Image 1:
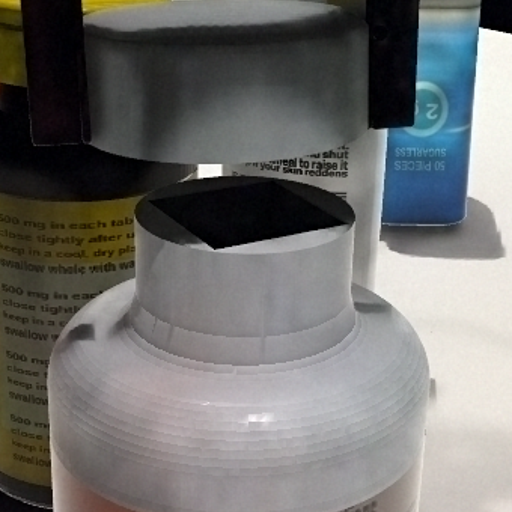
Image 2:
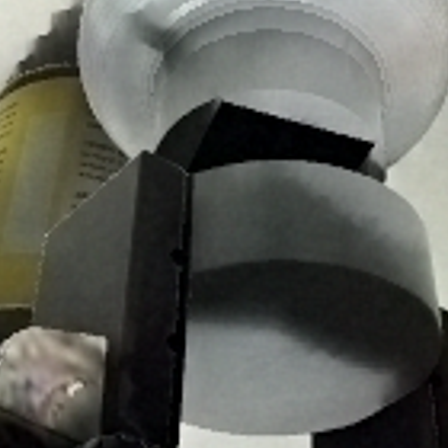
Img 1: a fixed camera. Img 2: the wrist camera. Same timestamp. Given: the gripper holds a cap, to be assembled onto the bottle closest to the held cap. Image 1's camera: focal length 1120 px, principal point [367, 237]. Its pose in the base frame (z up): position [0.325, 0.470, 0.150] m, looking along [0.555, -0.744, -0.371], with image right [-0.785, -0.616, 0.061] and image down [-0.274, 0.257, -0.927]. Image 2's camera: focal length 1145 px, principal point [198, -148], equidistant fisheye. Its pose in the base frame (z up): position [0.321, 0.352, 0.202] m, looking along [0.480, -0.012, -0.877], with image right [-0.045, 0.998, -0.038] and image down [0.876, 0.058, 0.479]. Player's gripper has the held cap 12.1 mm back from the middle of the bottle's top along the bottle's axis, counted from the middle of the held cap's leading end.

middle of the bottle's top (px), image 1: [246, 211]
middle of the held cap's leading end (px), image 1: [226, 123]
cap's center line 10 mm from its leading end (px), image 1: [223, 51]
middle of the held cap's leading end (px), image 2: [273, 264]
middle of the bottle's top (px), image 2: [269, 177]
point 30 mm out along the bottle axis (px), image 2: [271, 362]
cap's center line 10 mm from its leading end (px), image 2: [274, 329]
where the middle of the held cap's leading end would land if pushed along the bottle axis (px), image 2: [272, 195]
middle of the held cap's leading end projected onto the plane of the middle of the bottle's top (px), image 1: [225, 206]

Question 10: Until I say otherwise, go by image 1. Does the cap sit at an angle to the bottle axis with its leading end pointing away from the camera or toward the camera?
toward

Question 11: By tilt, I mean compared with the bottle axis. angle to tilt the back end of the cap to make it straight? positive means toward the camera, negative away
+2.0°

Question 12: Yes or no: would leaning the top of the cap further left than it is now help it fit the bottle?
no

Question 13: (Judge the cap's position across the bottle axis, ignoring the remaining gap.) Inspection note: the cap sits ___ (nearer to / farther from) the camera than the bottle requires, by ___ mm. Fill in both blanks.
Farther from, 1.9 mm

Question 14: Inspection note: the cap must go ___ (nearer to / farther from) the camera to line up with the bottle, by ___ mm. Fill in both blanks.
Nearer to, 1.9 mm

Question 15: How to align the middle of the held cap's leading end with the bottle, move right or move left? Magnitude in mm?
right, 2.9 mm

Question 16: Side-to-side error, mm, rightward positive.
-2.9 mm

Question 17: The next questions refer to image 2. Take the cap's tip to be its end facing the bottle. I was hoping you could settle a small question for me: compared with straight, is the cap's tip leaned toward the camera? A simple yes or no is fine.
Yes

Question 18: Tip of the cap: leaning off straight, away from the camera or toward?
Toward
